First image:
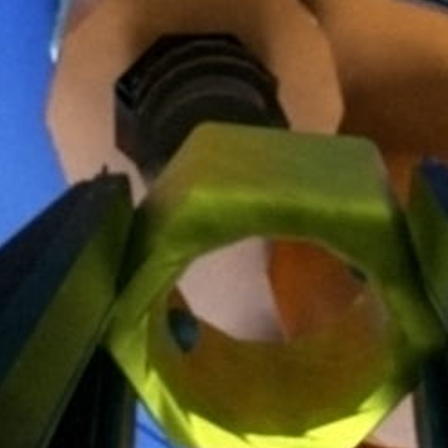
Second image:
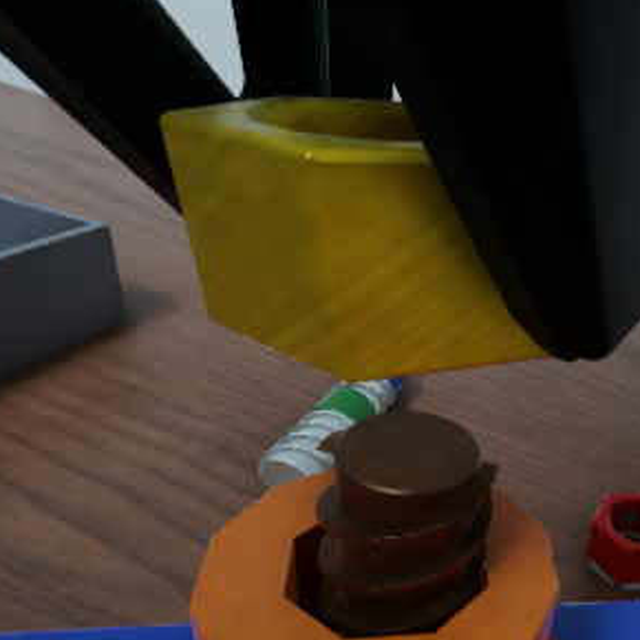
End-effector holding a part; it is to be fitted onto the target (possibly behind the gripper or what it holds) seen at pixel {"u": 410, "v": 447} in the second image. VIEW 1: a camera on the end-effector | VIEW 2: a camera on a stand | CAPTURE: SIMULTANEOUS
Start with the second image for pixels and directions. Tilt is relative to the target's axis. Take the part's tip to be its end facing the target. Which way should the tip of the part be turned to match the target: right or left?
Left

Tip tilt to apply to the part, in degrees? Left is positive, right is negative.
+7.4°

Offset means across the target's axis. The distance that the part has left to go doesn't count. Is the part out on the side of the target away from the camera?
No

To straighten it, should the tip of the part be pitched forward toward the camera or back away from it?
The tip should be pitched back away from the camera.

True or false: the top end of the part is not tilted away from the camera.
False
